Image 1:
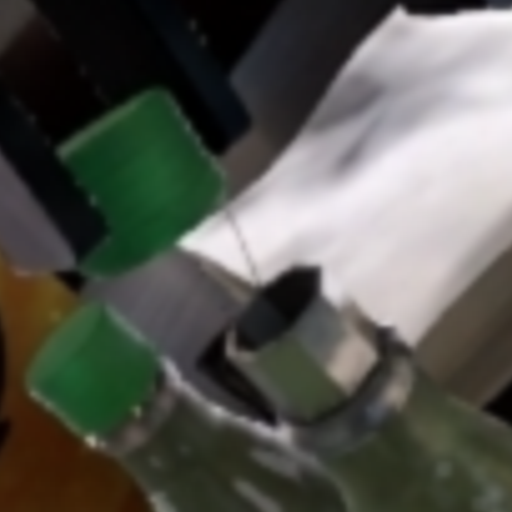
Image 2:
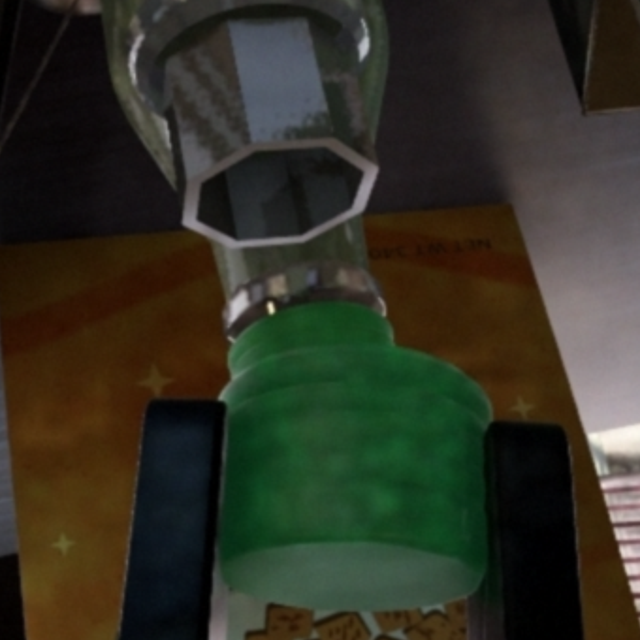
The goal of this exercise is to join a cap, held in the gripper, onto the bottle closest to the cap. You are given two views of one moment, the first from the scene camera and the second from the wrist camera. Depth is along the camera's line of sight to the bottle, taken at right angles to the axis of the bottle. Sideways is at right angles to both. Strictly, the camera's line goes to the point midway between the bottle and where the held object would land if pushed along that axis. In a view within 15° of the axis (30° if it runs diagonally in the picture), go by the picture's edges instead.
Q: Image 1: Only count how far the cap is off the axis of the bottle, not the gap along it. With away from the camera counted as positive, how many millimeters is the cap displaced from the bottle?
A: 1 mm

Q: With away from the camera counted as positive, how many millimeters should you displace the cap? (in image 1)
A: -1 mm

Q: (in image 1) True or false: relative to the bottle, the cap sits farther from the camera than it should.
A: True

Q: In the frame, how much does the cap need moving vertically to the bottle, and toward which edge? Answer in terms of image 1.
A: 4 mm, toward the top edge

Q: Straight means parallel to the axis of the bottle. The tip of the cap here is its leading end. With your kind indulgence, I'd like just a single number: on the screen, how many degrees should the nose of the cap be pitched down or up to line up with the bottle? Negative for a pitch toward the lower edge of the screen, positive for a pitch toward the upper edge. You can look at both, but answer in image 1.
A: +12°

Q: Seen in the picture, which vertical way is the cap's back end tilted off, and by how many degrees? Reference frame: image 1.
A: Up, 12°

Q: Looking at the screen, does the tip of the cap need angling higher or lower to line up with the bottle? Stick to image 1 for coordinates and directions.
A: Higher
